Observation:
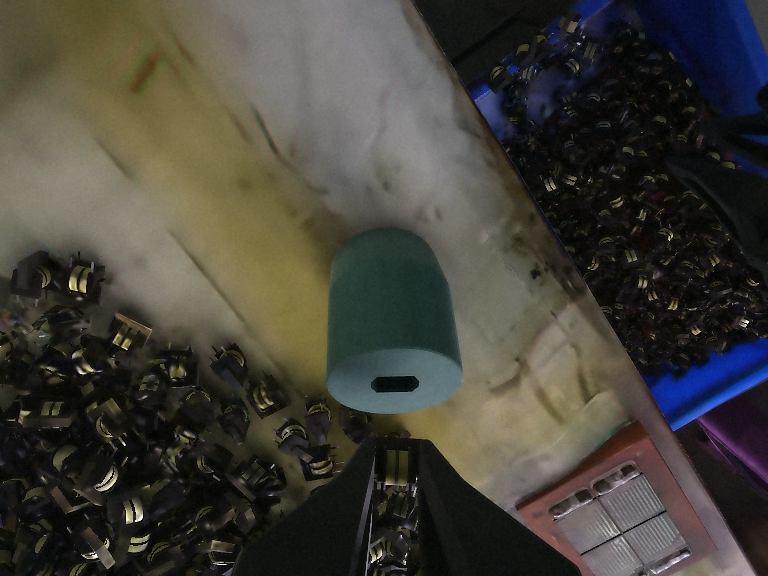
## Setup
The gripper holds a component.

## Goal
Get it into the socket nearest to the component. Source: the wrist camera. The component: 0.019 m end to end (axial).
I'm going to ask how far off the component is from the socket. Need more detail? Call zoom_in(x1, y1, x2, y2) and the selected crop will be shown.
zoom_in(300, 360, 500, 560)
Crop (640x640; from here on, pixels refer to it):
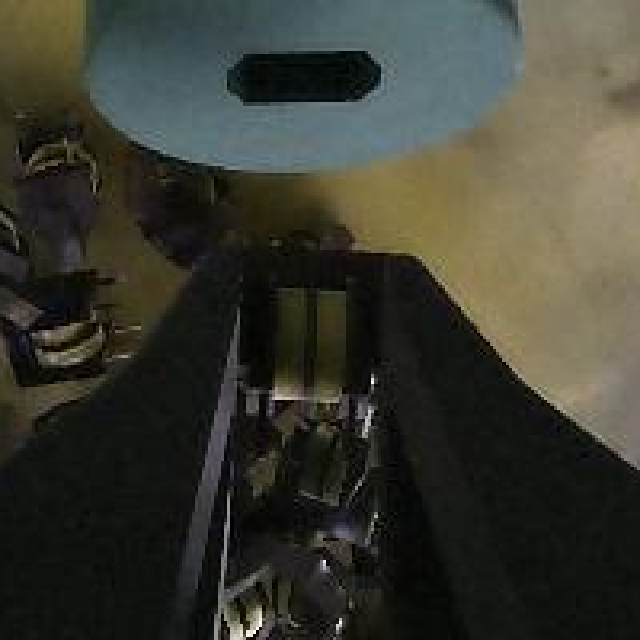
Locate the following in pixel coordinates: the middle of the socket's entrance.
(304, 78)
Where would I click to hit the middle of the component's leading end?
(311, 253)
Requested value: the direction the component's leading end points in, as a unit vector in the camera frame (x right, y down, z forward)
[0.05, -0.83, 0.56]
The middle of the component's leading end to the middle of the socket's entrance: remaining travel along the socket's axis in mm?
16.5 mm
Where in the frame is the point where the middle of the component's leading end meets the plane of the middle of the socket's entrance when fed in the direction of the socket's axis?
(302, 103)
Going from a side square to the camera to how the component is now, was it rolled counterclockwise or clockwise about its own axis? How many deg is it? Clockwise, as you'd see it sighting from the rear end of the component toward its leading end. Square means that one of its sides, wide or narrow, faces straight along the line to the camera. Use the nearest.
clockwise, 2°
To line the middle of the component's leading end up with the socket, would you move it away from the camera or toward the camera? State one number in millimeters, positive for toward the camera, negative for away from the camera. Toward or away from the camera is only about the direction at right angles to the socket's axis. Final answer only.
5.4
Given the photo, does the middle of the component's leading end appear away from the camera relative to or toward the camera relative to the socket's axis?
away
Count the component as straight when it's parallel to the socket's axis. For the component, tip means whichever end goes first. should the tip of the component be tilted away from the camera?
yes
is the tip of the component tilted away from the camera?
no
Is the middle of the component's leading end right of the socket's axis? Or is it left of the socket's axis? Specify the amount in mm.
left, 0.3 mm
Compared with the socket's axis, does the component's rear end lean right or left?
left
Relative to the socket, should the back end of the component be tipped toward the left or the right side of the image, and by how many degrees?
Toward the right side, 5 degrees
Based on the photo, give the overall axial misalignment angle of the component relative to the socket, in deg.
7°
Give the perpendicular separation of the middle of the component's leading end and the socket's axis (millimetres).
5.4 mm
